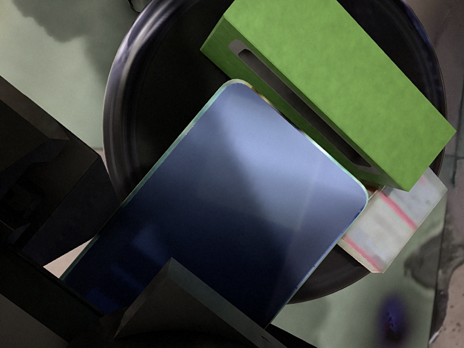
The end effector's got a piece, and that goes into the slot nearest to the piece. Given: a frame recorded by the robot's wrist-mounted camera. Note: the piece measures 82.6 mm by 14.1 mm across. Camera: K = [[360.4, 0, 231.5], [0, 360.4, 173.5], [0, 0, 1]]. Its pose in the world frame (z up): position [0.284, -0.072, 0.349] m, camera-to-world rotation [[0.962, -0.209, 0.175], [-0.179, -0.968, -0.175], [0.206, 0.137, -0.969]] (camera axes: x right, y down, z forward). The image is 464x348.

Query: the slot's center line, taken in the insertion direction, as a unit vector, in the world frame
[0.77, 0.64, 0.00]
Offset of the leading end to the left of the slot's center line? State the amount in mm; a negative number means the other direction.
-6.2
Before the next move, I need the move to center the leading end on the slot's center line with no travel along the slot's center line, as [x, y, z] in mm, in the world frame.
[0.5, -0.6, -22.2]
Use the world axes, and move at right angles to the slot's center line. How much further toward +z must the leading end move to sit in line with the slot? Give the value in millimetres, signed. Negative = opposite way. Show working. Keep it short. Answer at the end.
Move to the right ≈ -6.2 mm, along [0.61, -0.73, 0.31]
Move further from the camera ≈ 21.3 mm, along [0.20, -0.24, -0.95]
z: -6.2 × 0.31 + 21.3 × -0.95 = -22.2 mm
=> -22.2
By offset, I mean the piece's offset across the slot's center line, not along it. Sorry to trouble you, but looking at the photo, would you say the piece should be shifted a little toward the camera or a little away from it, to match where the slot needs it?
away
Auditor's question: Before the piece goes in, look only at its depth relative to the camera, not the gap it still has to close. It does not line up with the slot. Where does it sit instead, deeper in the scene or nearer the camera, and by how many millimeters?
Nearer the camera, 21.3 mm
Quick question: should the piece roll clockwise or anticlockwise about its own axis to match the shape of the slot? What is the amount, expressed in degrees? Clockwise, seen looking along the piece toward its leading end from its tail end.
Clockwise, 8°
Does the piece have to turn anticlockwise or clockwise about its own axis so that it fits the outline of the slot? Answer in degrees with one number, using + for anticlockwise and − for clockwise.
-8
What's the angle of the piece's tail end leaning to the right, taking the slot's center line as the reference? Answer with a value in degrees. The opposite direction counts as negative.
-1
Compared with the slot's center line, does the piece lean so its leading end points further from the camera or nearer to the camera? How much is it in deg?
0°
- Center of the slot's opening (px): (306, 112)
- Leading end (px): (304, 135)
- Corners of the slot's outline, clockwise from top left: (236, 54), (246, 47), (374, 168), (353, 163)
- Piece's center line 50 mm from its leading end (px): (231, 222)
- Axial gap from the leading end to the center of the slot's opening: 14.7 mm
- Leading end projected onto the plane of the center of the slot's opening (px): (325, 109)
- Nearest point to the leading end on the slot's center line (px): (287, 134)
